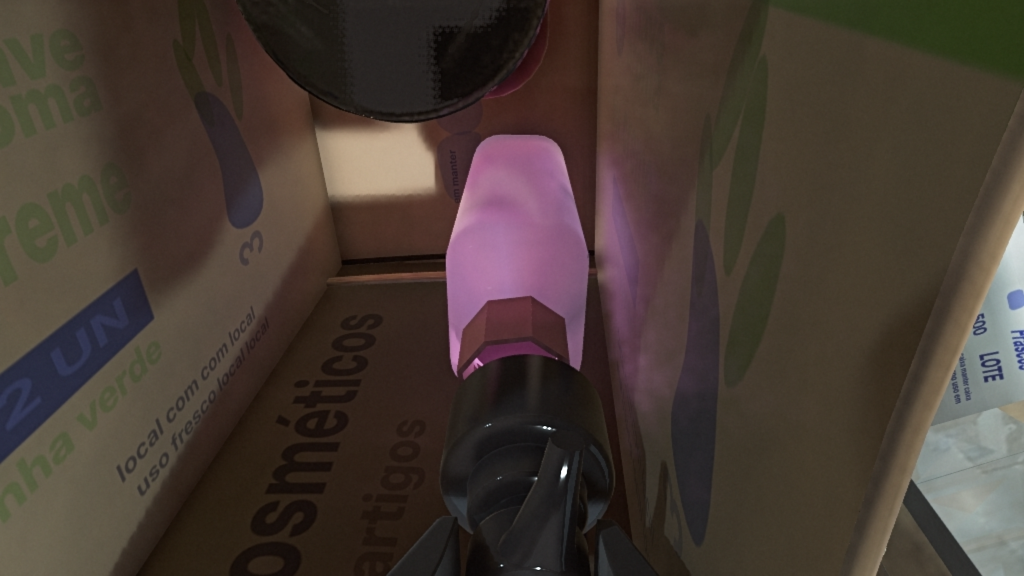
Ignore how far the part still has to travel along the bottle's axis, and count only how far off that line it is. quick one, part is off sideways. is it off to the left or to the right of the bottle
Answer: to the right
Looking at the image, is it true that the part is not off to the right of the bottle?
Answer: No
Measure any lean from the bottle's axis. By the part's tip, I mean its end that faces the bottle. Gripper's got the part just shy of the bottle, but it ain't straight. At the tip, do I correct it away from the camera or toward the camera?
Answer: Toward
